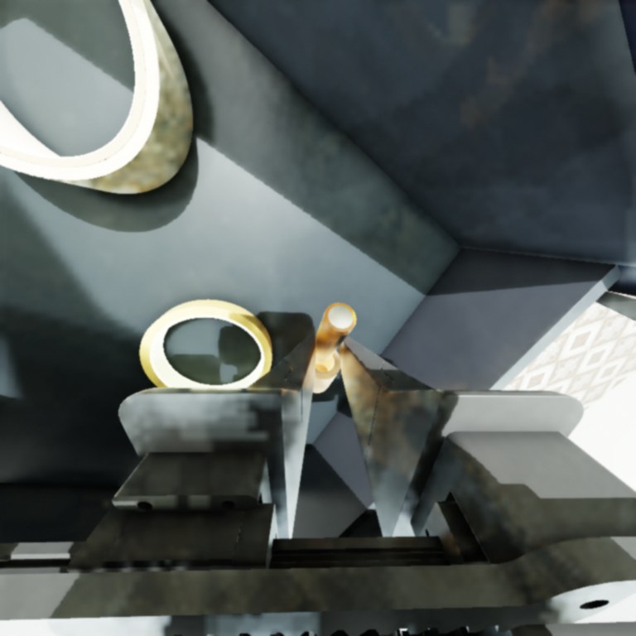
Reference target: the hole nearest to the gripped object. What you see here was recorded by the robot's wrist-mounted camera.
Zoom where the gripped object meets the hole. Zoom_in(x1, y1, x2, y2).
zoom_in(270, 300, 370, 400)
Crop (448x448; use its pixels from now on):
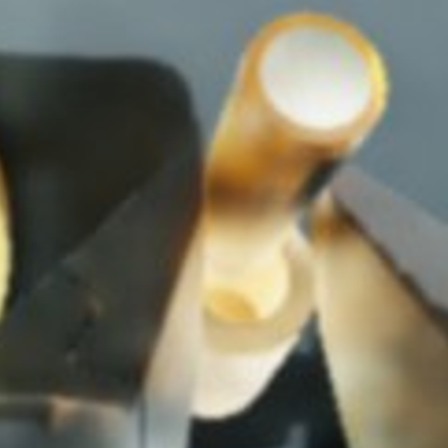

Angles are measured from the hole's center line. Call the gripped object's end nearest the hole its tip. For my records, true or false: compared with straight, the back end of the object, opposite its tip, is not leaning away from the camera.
True

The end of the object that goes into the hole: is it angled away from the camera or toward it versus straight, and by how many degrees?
Away from the camera, 3°

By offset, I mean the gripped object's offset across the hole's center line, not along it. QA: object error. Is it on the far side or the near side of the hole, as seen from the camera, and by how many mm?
Far side, 2 mm

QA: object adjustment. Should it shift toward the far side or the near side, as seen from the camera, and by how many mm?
Near side, 2 mm

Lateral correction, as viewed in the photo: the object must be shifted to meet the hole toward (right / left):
Right

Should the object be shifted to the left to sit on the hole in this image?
No

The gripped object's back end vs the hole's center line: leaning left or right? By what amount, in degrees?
right, 4°

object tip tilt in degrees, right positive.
-4
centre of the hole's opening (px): [241, 274]
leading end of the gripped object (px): [231, 229]
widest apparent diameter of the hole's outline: 98 px
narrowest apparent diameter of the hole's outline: 92 px
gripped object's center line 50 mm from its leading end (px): [315, 77]
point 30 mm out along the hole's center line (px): [271, 197]
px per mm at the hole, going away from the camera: 6.2
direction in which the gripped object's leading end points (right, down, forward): [-0.14, 0.44, 0.89]
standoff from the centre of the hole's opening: 10 mm
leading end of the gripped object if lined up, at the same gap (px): [250, 251]
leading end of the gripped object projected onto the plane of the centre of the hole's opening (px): [223, 253]
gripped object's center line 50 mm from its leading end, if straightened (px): [291, 40]
